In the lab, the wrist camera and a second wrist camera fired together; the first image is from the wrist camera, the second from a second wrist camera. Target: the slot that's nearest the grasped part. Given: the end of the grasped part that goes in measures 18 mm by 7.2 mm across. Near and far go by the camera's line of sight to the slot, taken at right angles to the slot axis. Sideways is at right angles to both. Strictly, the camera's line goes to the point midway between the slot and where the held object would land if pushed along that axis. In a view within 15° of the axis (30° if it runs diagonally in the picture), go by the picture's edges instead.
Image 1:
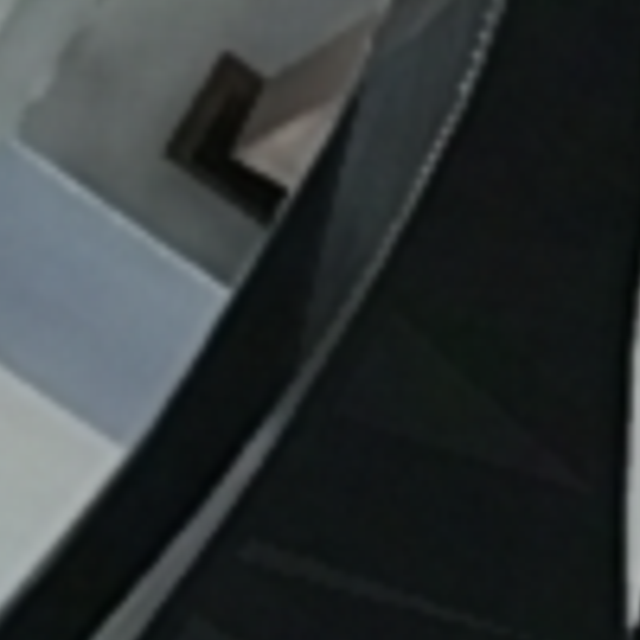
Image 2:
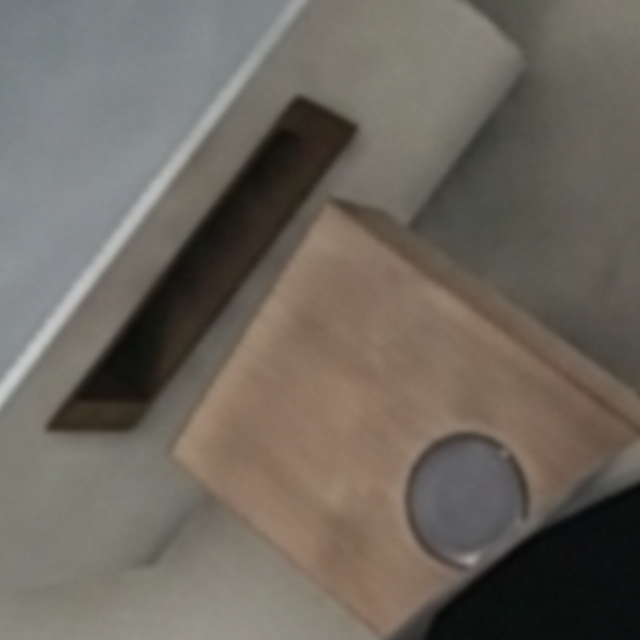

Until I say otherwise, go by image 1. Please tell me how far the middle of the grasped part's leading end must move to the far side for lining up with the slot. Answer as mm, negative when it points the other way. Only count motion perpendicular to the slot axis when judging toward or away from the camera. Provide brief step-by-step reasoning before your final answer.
Image 1: leading end at (346, 172), slot at (313, 186)
Image 2: leading end at (274, 326), slot at (211, 270)
Let g be the gap along the axis, d the offset away from image 1's camera, and s the offset downward in image 1
s ≈ 0.1 mm
In image 1 it looks 2.8 mm out along the axis: 0.49 g + 0.87 d = 2.8
In image 2 it looks 5.1 mm out along the axis: 0.92 g + 0.37 d - 0.13 s = 5.1
Solving: g = 5.5 mm, d = 0.1 mm
So: -0.1
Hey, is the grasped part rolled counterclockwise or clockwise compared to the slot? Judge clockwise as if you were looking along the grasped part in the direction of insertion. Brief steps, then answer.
Across its leading end, its midline runs from (248, 116) to (442, 226)
Matched to the slot, that would run from (253, 108) to (438, 234)
So it's rolled about 5° counterclockwise
So: Counterclockwise
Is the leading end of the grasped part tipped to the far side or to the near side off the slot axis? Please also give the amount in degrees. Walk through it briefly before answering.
If it were straight, the grasped part would be seen about 30° from end-on
It's seen about 25° from end-on
Its tail end leans 30 - 25 = 5° to the near side, so its leading end points to the far side
So: Far side, 5°
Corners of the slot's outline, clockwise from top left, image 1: (241, 73), (433, 210), (387, 299), (188, 160)
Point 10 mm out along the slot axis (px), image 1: (371, 157)
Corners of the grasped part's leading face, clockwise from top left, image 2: (325, 193), (380, 206), (227, 450), (161, 455)
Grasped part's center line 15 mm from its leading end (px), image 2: (464, 474)
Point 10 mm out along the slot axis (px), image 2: (331, 370)
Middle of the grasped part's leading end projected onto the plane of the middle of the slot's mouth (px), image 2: (209, 272)
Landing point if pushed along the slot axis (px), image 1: (315, 188)
